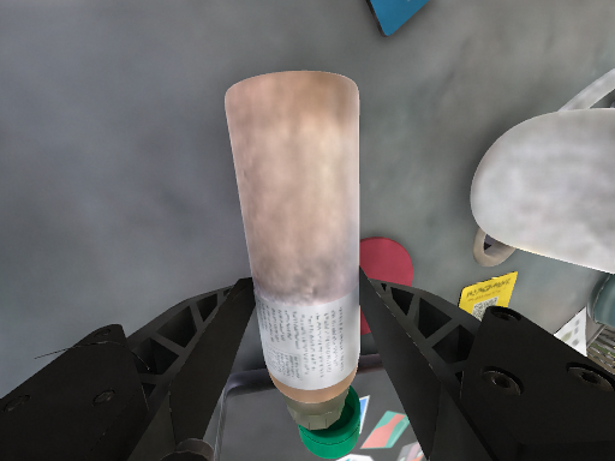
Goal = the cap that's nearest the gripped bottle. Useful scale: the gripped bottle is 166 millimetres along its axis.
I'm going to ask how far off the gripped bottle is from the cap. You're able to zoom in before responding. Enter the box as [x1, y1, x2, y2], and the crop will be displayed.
[170, 181, 450, 461]
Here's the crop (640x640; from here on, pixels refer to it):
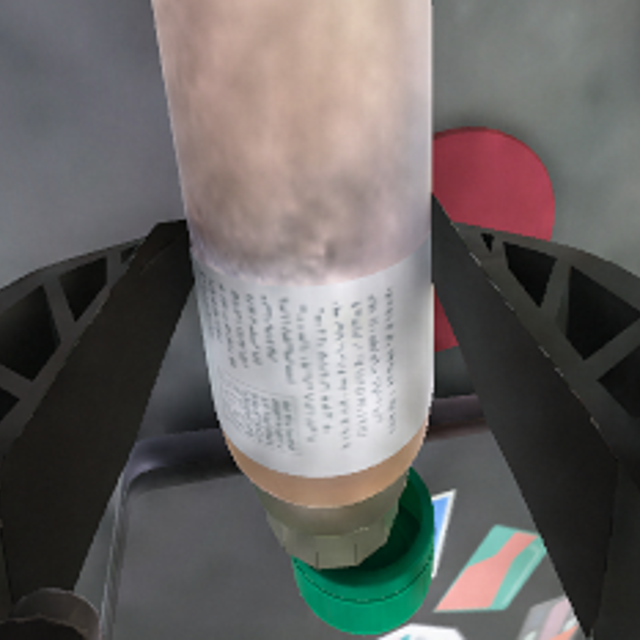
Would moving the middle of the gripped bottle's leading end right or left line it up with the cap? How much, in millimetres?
7.1 mm right
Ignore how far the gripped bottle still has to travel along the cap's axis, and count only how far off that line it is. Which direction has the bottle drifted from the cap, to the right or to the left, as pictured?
It has drifted to the left.
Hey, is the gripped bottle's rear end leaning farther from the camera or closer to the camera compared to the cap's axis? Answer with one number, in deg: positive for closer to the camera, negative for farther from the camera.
3.6
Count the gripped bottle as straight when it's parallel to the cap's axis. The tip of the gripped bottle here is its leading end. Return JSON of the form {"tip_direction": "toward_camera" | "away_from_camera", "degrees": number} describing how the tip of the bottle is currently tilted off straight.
{"tip_direction": "away_from_camera", "degrees": 3.6}
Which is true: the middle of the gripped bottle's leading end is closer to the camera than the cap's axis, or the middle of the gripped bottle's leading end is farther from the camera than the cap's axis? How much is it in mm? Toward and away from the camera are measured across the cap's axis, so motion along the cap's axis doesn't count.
2.5 mm closer
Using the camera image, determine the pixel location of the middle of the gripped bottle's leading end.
(331, 497)
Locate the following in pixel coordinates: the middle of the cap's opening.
(358, 506)
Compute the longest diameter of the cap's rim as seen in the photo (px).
125
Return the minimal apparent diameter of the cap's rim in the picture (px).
118
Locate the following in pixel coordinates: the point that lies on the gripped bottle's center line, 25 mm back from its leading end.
(325, 423)
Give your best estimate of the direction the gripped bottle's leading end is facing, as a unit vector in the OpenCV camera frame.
[0.07, 0.95, 0.29]
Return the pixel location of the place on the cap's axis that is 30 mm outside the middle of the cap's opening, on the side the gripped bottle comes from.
(352, 414)
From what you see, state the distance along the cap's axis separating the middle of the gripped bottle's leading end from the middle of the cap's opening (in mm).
6.6
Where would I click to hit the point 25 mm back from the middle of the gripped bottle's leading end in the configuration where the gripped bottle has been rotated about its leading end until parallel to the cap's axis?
(325, 418)
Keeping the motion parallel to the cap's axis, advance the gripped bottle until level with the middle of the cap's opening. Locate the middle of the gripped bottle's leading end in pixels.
(333, 516)
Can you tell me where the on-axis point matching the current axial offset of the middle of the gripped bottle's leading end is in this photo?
(357, 486)
